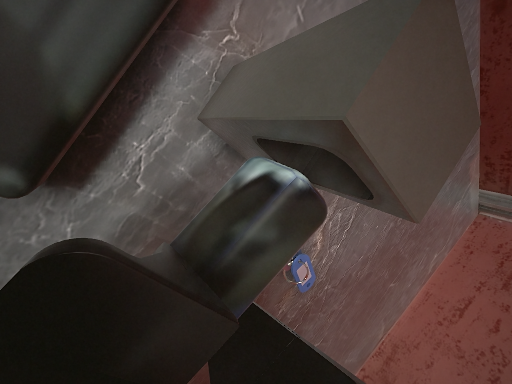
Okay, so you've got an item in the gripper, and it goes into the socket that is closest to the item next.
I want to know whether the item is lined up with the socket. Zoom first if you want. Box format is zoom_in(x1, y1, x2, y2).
zoom_in(140, 30, 440, 330)
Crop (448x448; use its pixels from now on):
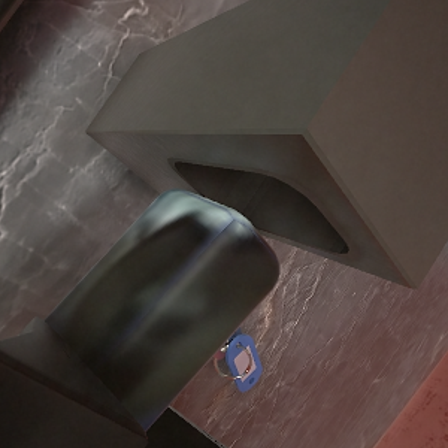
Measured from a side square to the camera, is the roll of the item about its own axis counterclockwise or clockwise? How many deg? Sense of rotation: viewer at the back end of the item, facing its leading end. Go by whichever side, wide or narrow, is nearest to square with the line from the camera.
clockwise, 32°
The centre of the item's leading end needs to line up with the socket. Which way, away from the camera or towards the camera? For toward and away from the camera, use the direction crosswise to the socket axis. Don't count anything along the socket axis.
towards
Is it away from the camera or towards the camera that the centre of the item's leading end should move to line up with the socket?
towards
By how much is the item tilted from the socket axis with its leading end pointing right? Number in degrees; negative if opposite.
9
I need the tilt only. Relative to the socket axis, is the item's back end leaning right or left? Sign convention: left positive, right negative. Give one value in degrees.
9
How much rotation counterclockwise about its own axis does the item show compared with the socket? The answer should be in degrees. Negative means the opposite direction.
4
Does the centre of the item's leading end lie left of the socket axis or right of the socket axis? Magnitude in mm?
left, 3.1 mm
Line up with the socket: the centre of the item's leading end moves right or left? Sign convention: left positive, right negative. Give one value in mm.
-3.1
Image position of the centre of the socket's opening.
(250, 204)
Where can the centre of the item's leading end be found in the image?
(227, 218)
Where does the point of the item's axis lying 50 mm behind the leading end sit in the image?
(109, 347)
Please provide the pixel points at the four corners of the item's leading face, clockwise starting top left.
(179, 183), (244, 208), (288, 261), (216, 224)
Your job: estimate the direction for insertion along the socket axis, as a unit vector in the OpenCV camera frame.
[0.56, -0.83, 0.05]
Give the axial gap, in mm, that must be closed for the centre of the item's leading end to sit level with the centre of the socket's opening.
4.6 mm
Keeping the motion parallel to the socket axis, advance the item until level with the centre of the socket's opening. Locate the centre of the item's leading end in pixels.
(236, 205)
